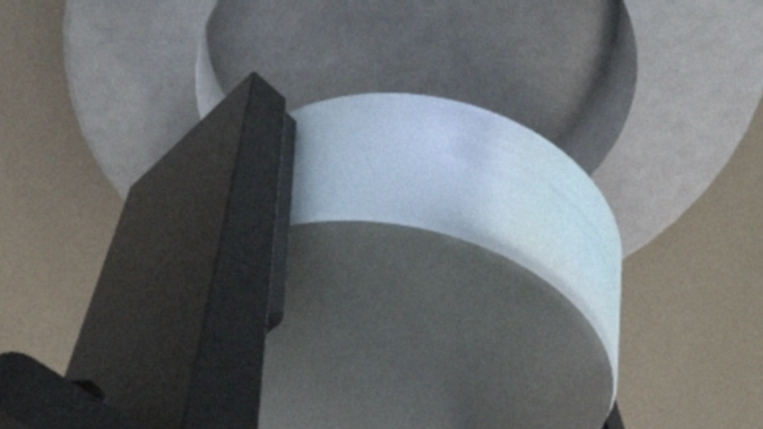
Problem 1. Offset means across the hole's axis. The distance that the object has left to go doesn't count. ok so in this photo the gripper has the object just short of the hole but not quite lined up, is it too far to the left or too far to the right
too far to the left
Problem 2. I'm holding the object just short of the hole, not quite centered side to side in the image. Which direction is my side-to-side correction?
Rightward.
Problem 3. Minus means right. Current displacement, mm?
2 mm
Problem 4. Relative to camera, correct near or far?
Near
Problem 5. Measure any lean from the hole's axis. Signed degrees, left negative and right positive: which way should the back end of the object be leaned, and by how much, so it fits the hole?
+10.1°
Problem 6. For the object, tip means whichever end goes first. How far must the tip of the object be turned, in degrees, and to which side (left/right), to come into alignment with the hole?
10.1 degrees, left
